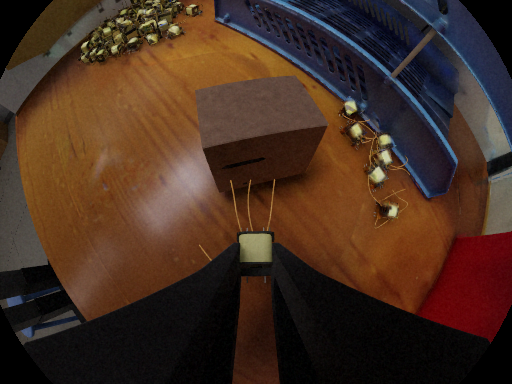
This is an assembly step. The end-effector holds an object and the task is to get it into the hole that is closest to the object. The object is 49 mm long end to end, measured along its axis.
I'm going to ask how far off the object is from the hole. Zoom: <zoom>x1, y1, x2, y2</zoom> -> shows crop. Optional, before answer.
<zoom>180, 80, 370, 270</zoom>
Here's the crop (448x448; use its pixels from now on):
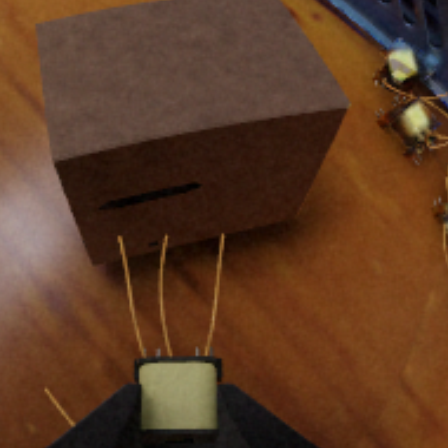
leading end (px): (171, 235)
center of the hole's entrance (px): (150, 196)
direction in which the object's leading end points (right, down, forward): [-0.01, -0.85, 0.52]
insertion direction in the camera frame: [-0.26, -0.89, 0.38]
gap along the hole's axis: 11 mm
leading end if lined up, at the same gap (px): (162, 237)
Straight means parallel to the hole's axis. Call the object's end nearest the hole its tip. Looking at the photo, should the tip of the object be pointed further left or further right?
It should be pointed further left.
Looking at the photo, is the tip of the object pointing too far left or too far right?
It's pointing too far right.
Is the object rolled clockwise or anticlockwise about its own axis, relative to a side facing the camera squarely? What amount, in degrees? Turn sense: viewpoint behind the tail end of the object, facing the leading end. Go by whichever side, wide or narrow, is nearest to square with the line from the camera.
2° anticlockwise
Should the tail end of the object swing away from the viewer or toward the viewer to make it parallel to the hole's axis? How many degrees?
10° away
